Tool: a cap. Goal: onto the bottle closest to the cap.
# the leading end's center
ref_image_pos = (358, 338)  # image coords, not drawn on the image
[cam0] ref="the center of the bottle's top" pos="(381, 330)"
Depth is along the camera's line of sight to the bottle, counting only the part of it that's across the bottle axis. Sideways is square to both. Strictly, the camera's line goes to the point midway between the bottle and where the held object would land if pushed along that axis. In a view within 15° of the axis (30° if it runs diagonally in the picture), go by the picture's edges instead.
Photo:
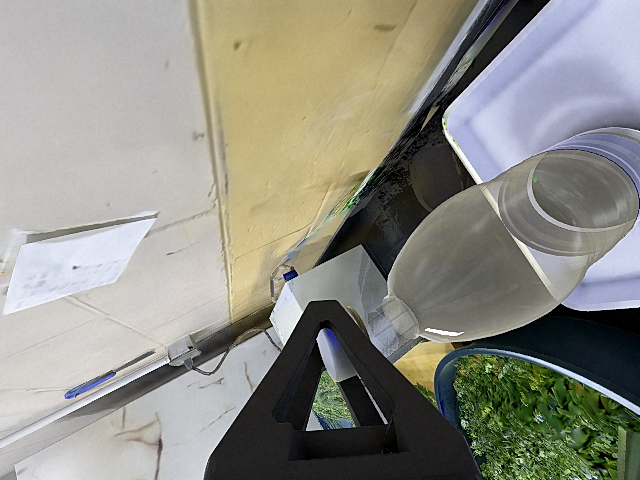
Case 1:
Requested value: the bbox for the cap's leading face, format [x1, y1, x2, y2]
[345, 306, 375, 372]
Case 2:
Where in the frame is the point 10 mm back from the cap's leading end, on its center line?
(340, 345)
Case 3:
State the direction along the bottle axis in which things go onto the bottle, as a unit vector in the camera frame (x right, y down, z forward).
[0.82, -0.37, 0.43]
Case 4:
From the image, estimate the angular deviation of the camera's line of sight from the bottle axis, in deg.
63
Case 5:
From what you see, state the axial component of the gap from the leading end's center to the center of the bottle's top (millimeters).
17
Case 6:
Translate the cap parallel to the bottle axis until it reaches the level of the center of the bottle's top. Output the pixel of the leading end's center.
(382, 321)
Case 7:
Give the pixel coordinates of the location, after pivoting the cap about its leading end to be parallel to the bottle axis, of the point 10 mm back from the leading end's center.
(342, 349)
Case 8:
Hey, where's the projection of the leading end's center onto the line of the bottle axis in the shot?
(357, 346)
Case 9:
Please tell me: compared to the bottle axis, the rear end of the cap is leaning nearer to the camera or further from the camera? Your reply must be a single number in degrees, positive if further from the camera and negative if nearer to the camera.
5
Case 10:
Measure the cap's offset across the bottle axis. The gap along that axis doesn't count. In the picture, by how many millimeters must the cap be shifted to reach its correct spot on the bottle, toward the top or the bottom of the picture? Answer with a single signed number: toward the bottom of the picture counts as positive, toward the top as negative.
+3 mm
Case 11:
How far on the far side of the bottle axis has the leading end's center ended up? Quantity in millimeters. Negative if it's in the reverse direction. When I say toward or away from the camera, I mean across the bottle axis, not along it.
-7
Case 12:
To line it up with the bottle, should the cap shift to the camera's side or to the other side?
the other side
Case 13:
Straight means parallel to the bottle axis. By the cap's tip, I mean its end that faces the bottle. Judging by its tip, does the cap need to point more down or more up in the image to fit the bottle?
up
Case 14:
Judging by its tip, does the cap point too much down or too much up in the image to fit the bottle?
down
